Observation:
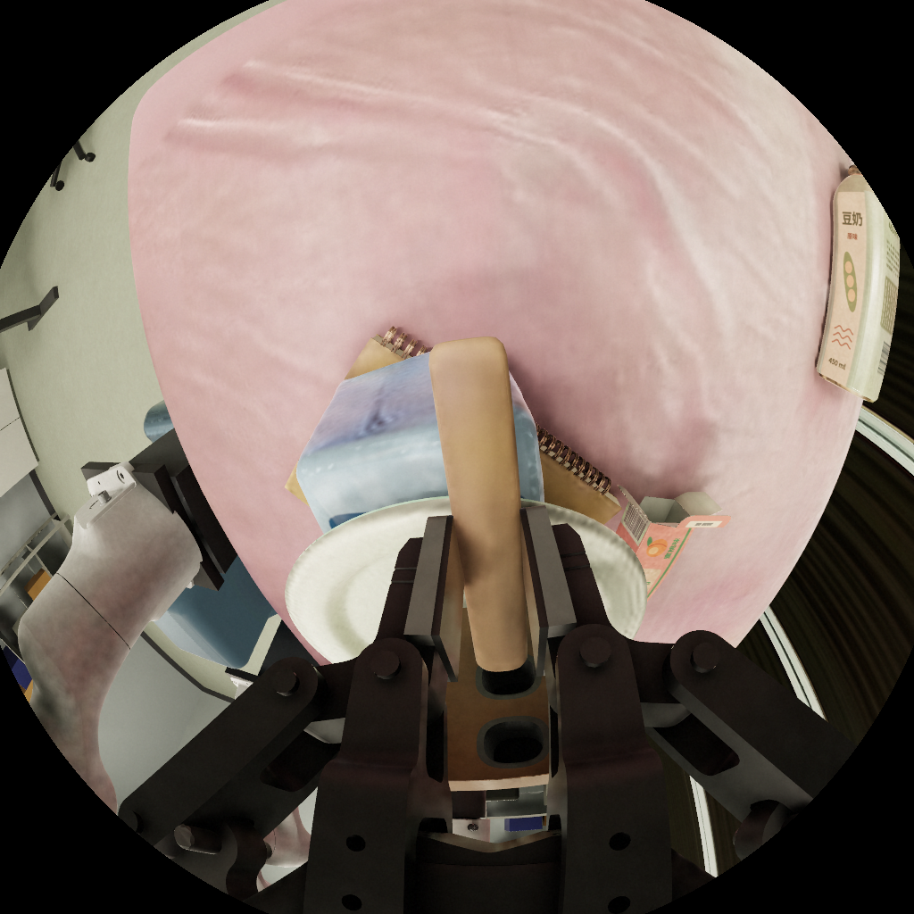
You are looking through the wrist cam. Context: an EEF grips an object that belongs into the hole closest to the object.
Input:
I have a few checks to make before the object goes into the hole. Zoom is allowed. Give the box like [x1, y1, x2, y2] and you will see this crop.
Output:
[370, 530, 620, 780]
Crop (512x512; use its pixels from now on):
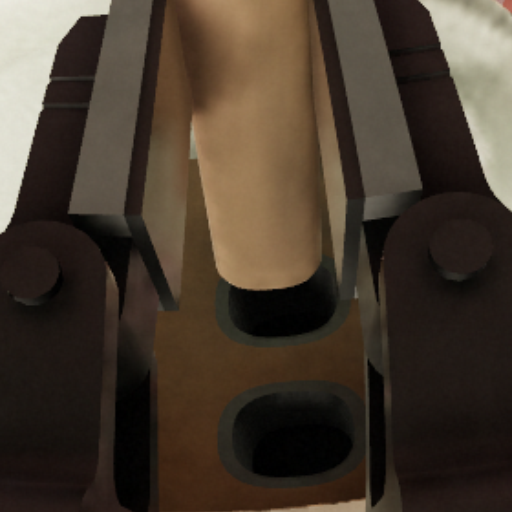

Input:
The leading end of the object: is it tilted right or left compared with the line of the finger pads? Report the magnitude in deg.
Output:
0 degrees

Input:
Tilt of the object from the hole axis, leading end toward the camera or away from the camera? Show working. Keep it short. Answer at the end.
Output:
If it were straight, the object would be seen about 27° from end-on
It's seen about 38° from end-on
Its rear end leans 38 - 27 = 11° away from the camera, so its leading end points toward the camera
Final answer: toward

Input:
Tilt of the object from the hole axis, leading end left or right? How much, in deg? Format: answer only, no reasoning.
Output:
5 degrees left

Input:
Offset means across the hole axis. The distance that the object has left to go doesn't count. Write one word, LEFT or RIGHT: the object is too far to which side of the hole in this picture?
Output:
LEFT

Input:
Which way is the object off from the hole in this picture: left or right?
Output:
left

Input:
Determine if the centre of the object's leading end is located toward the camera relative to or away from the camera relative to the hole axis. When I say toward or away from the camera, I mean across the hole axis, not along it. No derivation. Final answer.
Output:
toward

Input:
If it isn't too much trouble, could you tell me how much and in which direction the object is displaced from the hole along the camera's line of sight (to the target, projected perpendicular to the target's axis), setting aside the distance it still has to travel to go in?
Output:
2.2 mm toward the camera
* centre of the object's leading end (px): (269, 261)
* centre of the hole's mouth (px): (282, 298)
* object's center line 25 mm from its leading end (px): (259, 161)
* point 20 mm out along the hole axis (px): (271, 255)

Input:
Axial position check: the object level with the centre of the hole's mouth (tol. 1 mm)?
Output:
no
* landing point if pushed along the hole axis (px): (281, 308)
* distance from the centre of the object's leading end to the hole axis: 2.3 mm
